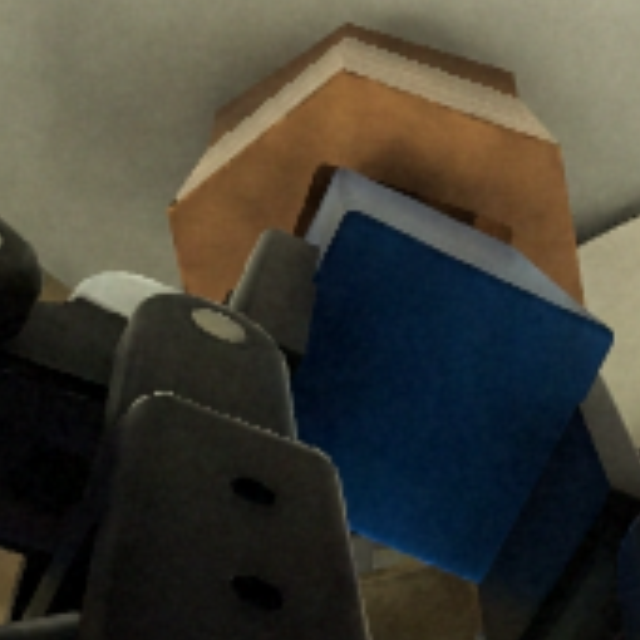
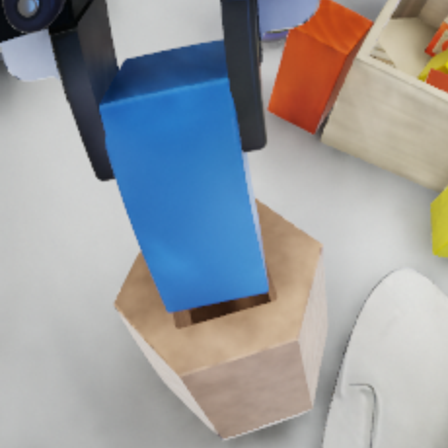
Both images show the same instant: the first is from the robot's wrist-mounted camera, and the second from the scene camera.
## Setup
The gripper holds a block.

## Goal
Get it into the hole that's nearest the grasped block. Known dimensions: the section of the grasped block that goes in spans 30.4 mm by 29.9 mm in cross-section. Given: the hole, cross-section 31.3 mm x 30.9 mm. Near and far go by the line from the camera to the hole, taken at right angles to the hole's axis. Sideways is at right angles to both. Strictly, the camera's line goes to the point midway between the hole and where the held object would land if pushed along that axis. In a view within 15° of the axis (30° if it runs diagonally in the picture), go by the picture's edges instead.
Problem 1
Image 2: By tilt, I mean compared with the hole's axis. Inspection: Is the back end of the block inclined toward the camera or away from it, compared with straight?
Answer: The back end is inclined 8.5° away from the camera.

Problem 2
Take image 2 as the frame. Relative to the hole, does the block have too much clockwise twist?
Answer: Yes.

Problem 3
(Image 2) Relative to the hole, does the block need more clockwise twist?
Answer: No.
